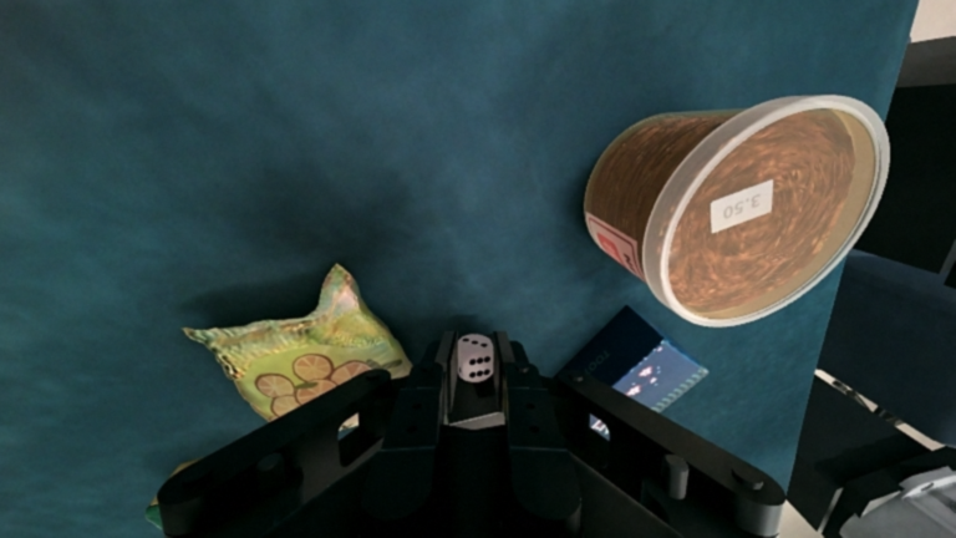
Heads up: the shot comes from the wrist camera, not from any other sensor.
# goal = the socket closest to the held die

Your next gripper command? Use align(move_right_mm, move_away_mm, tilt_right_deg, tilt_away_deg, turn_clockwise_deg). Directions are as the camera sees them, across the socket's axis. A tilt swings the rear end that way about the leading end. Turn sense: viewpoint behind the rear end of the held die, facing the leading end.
align(8.5, -3.3, 0, -9, 2)

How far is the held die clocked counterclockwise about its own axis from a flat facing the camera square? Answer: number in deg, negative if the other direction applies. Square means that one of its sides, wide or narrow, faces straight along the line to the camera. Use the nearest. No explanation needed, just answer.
17

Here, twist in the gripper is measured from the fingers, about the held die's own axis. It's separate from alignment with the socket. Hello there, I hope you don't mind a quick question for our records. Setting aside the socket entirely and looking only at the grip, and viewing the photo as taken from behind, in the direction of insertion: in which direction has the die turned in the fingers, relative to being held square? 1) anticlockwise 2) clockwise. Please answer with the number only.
1

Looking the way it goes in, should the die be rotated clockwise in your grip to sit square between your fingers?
Yes
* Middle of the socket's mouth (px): x=490, y=380
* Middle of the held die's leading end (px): x=474, y=371
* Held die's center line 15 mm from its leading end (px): x=474, y=347
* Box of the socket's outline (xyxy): [469, 365, 513, 398]
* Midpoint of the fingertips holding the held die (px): x=475, y=354
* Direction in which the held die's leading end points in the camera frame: [-0.01, 0.95, 0.30]
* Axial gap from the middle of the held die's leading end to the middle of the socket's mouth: 2.9 mm
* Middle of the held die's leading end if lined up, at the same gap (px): x=490, y=376
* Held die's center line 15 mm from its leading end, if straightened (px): x=474, y=349
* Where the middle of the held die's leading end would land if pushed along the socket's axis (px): x=474, y=375
